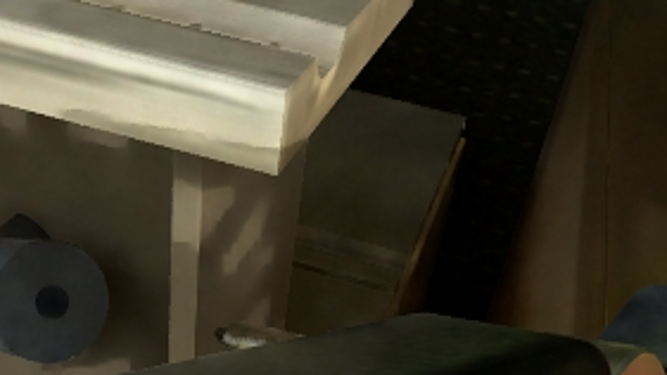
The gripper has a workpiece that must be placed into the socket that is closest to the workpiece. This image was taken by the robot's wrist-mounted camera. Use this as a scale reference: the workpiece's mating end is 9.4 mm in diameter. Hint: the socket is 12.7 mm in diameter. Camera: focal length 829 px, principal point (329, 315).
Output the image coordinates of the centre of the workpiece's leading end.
(215, 331)
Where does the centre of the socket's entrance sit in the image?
(52, 302)
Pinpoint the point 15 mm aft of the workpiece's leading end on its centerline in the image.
(246, 339)
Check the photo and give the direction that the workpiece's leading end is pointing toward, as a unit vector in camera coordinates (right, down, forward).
[-0.66, -0.13, 0.74]
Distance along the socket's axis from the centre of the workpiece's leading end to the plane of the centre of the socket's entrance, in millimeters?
96.1 mm
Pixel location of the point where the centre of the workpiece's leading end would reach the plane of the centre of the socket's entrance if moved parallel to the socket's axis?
(66, 306)
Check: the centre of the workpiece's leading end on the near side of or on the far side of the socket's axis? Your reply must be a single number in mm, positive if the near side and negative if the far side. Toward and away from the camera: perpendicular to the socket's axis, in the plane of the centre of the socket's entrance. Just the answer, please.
-5.6
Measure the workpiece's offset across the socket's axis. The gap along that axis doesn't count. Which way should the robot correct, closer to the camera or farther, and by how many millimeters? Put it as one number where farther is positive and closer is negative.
-5.6 mm
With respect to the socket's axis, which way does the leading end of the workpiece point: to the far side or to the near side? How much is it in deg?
far side, 0.4 degrees
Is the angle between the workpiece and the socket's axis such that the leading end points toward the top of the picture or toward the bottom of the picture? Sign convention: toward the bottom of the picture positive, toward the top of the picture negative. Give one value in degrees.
-2.8
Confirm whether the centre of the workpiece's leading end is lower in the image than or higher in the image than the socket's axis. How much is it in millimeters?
lower, 0.8 mm
